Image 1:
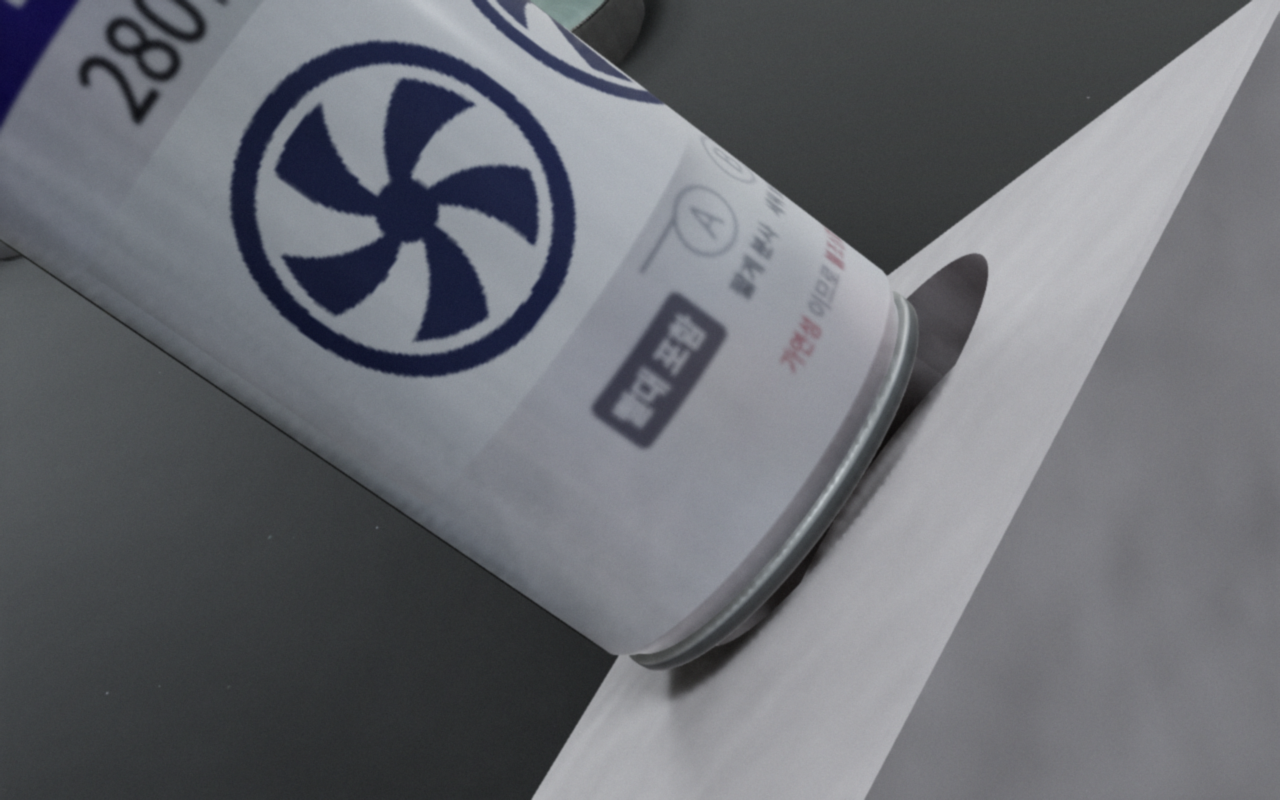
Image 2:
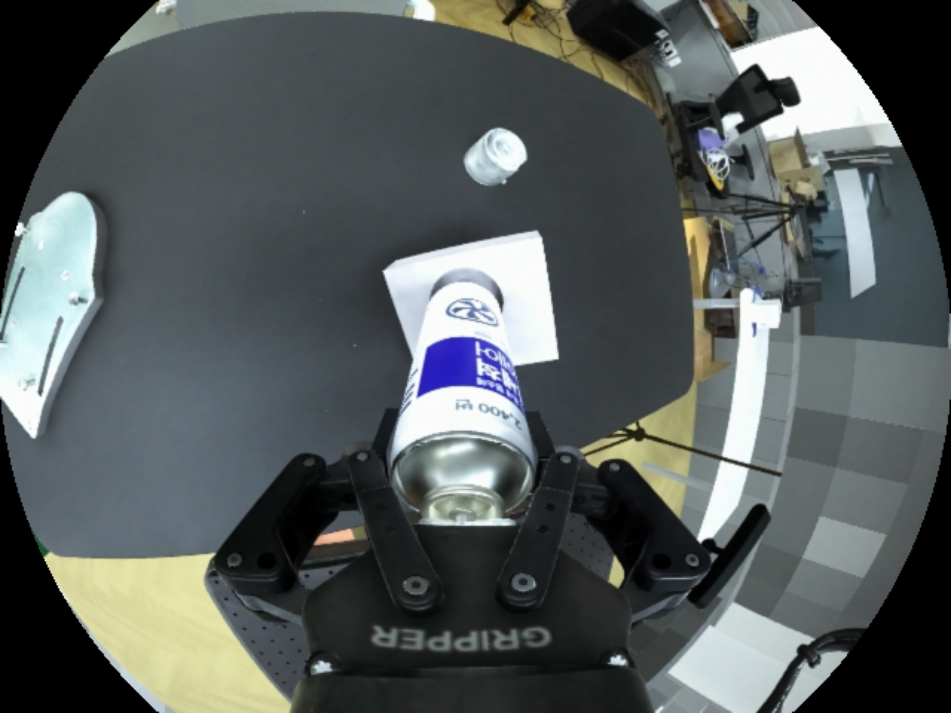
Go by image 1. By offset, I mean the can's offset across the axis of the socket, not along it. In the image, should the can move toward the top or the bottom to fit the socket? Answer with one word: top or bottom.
top
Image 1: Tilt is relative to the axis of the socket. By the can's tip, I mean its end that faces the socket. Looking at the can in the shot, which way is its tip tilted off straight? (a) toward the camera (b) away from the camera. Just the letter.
b
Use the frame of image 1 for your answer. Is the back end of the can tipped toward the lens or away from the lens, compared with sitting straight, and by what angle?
Toward the lens, 6.0°
